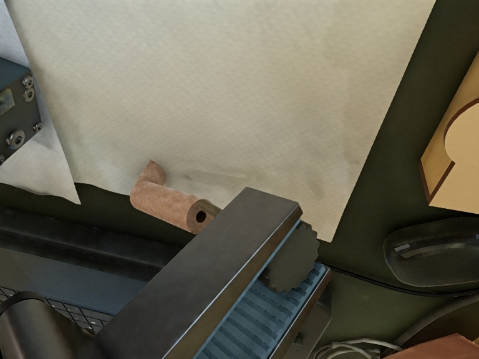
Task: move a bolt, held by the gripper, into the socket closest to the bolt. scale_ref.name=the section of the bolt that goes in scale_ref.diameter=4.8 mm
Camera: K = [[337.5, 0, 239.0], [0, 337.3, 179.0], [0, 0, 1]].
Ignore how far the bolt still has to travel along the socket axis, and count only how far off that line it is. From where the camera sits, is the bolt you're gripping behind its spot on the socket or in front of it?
In front
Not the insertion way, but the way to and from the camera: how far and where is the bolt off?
6.4 mm too close to the camera
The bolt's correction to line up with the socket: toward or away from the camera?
Away
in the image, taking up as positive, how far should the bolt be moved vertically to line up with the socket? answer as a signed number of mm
-5.9 mm
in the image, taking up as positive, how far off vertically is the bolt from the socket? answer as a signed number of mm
+5.9 mm
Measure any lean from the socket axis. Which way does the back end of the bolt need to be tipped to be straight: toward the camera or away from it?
The back end needs to be tipped away from the camera.
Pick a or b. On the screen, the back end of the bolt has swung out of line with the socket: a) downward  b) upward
a
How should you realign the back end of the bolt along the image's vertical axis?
Tilt it up
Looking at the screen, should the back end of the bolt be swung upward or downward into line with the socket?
upward
